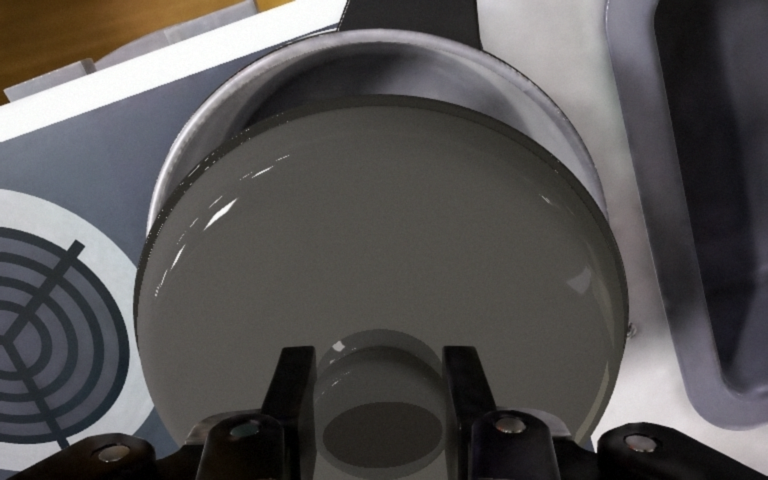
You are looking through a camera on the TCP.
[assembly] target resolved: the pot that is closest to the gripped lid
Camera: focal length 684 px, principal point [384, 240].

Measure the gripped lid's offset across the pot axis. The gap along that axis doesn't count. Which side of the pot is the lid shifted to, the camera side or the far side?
The far side, 10.3 mm.

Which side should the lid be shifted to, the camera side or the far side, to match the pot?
The camera side, 10.3 mm.

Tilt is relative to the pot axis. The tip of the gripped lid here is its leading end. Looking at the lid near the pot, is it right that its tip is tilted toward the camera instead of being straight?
Yes

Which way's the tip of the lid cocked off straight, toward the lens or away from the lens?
Toward
